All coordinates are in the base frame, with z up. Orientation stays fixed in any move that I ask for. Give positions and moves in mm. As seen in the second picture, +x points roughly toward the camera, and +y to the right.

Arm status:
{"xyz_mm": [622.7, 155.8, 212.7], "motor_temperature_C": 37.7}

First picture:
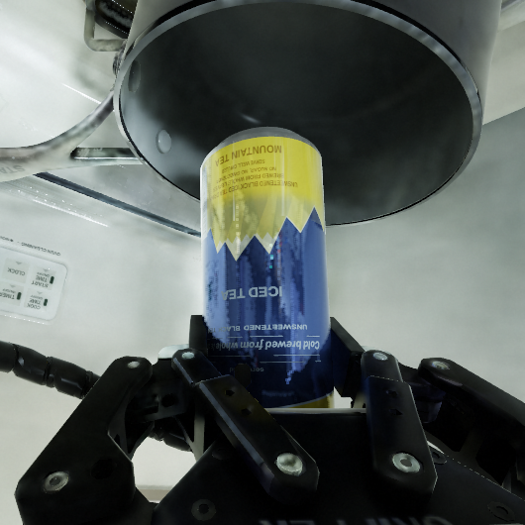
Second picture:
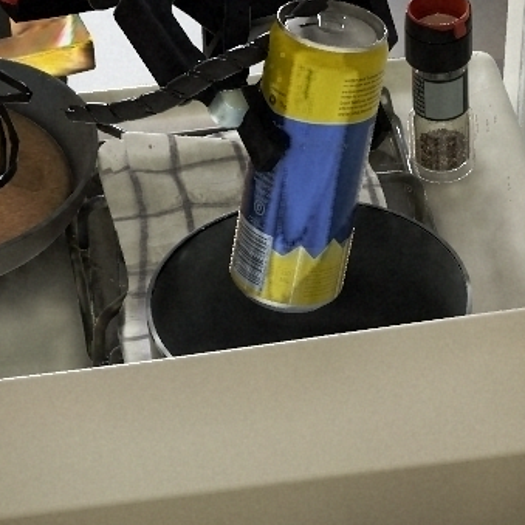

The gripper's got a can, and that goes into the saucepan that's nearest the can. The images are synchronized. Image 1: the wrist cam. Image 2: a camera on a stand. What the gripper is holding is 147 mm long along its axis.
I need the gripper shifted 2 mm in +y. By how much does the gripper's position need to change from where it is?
[0.0, 2.0, 0.0]
